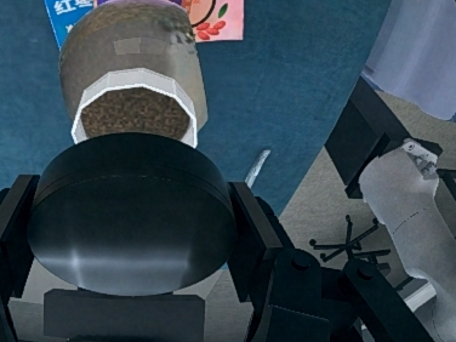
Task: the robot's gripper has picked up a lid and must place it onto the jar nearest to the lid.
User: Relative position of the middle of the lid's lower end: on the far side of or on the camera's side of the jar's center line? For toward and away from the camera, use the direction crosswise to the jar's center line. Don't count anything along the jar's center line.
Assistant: camera's side
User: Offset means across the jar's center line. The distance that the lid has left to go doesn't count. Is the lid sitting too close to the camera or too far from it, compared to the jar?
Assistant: Too close
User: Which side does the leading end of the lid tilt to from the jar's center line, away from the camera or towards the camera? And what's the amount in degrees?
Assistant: 4° away
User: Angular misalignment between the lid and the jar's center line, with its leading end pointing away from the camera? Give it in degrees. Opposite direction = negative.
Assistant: 4
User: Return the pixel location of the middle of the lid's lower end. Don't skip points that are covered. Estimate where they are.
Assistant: (132, 210)
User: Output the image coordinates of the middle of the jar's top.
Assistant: (134, 138)
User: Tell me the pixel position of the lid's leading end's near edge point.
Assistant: (134, 131)
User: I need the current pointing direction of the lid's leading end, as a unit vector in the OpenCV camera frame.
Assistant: [-0.02, -0.67, 0.74]
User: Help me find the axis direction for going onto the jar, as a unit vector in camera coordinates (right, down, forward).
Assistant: [-0.01, -0.72, 0.69]
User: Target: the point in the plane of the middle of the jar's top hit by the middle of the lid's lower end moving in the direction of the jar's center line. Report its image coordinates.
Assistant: (134, 125)
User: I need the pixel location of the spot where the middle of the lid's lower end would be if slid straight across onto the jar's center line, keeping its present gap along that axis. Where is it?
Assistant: (132, 223)
